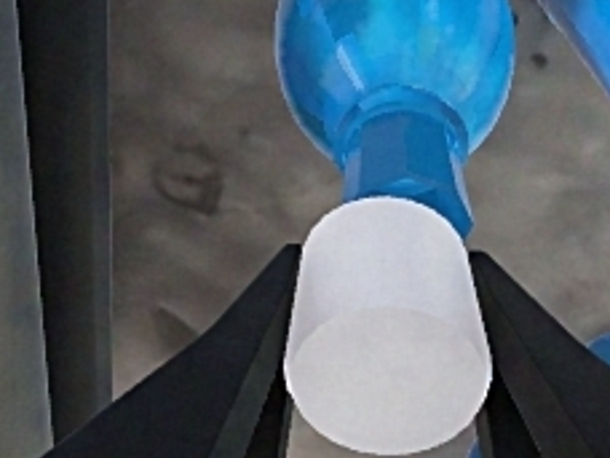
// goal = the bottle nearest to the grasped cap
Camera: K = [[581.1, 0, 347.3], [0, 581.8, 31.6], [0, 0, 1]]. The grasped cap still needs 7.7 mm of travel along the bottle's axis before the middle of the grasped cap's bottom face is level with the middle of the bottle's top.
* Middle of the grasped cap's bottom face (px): (383, 268)
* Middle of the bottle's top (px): (407, 225)
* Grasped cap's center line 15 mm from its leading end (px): (385, 334)
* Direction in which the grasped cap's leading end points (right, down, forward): [0.04, -0.32, 0.95]
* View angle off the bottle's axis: 43°
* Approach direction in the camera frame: [0.04, -0.42, 0.91]
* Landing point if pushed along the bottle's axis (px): (382, 237)

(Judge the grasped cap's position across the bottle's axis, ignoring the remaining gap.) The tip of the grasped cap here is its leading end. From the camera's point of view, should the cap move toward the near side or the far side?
Toward the near side.

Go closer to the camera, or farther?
Closer.

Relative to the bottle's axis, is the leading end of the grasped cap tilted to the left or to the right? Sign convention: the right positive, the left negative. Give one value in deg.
0

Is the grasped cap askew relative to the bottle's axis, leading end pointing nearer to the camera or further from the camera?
Further

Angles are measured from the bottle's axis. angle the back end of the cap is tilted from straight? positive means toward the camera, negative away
+6°
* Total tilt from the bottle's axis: 6°
